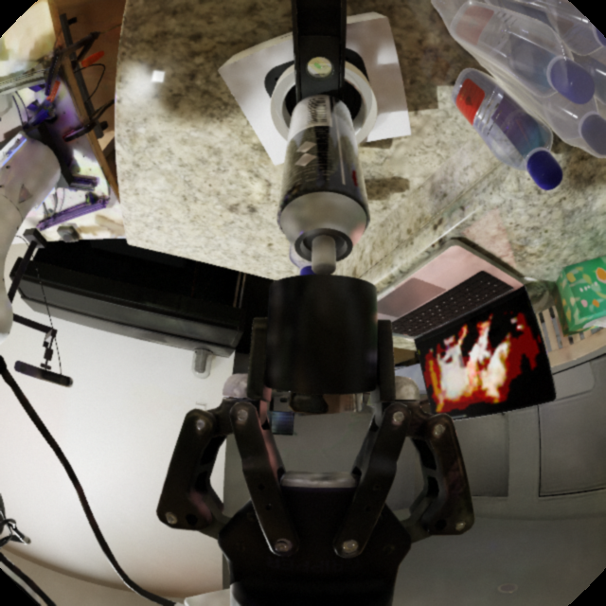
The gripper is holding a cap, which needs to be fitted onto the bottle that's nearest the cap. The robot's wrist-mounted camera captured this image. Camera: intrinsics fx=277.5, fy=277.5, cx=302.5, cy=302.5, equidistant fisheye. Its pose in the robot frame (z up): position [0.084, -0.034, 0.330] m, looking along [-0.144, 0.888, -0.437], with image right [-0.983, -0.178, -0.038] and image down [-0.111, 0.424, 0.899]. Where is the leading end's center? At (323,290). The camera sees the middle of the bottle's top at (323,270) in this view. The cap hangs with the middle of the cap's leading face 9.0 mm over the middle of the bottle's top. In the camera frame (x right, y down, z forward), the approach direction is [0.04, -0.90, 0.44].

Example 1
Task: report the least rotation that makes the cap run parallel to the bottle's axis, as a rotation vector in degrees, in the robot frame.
[14, 3, 0]
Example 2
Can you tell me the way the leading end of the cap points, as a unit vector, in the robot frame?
[0.04, -0.25, -0.97]
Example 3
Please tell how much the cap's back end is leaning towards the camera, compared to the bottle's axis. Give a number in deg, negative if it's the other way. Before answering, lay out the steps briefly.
If it were straight, the cap would be seen about 61° from end-on
It's seen about 76° from end-on
Its back end leans 76 - 61 = 15° further from the camera, so its leading end points nearer to the camera
So: -15
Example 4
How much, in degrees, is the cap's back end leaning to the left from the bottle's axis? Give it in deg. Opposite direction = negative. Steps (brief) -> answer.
Leading end at (323,290)
30 mm back along its center line: (321,353)
If it were straight, that would be at (322,350)
The difference has a component of 1.1 px to the left
At about 2.21 px/mm, that's 1.1 / 2.21 = 0.5 mm
Its back end leans asin(0.5 / 30) = 1° that way, so its leading end points to the right
So: 1
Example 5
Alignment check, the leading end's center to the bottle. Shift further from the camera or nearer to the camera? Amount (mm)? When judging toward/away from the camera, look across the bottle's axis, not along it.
Nearer, 3.8 mm
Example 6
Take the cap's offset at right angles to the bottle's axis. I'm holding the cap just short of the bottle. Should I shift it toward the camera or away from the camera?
I should shift it toward the camera.
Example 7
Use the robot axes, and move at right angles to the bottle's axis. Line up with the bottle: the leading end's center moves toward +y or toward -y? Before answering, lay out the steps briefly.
Move to the right ≈ 0.2 mm, along [-0.97, -0.24, 0.00]
Move further from the camera ≈ -3.8 mm, along [-0.24, 0.97, 0.00]
y: 0.2 × -0.24 + -3.8 × 0.97 = -3.7 mm
So: -y
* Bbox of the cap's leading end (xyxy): [269, 274, 376, 301]
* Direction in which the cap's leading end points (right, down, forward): [0.04, -0.98, 0.20]
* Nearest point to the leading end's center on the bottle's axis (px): (323,286)
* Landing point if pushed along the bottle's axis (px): (323,274)
